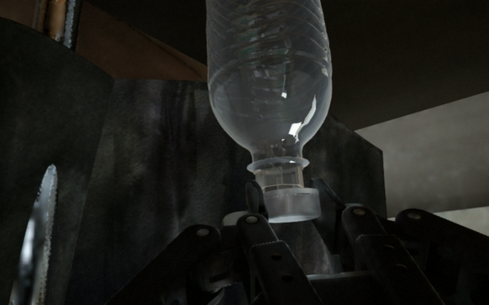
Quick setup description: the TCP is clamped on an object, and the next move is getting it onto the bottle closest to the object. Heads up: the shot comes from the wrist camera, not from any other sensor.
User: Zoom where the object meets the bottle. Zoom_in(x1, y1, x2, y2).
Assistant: zoom_in(240, 140, 370, 270)
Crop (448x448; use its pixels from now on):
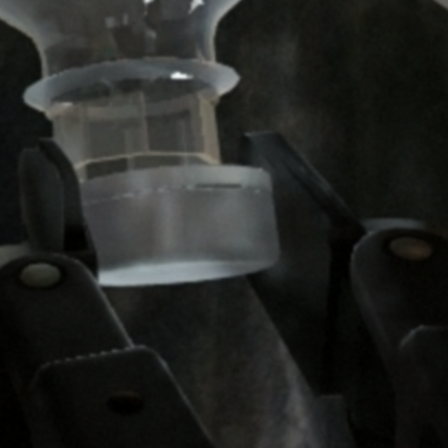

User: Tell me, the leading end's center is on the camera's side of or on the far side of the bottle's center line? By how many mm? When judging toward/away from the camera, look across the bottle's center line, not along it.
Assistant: 3 mm to the camera's side

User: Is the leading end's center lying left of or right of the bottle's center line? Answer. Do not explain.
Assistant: right

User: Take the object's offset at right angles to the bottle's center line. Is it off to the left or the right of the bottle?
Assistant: right
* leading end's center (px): (165, 185)
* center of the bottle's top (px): (139, 169)
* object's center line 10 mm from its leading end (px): (173, 258)
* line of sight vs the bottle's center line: 79 degrees
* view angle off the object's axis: 80 degrees
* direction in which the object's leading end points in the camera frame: [-0.07, -0.95, 0.31]
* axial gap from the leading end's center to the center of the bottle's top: 3 mm
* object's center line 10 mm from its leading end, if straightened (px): (173, 258)
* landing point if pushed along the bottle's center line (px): (163, 163)
